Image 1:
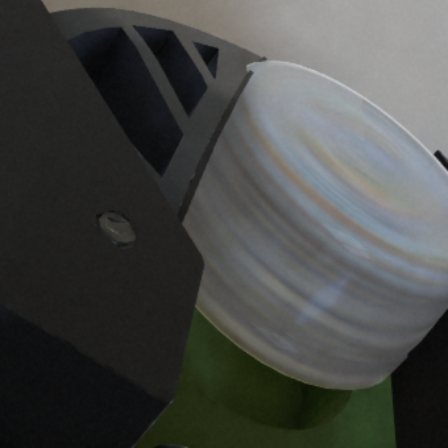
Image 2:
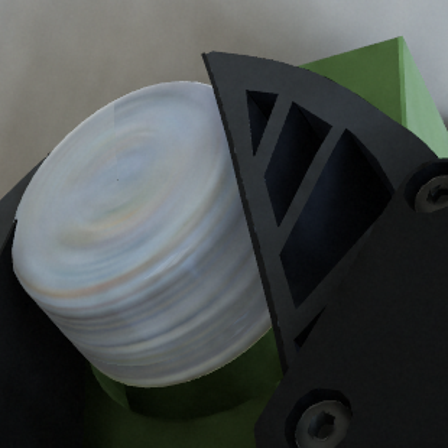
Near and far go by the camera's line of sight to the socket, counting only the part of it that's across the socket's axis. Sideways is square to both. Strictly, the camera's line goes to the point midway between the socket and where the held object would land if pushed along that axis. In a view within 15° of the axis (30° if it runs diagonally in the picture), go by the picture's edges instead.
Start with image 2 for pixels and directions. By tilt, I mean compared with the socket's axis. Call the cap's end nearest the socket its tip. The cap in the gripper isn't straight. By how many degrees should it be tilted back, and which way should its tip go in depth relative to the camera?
3°, tip away from the camera
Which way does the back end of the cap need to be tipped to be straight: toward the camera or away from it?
The back end needs to be tipped toward the camera.
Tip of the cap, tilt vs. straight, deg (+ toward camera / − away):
3°
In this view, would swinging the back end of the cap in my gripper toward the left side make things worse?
Yes
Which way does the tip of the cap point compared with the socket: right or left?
Right
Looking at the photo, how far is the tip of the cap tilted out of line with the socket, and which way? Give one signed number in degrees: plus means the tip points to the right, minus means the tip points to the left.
4°
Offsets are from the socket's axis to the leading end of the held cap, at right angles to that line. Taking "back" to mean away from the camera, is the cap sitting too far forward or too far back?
too far forward
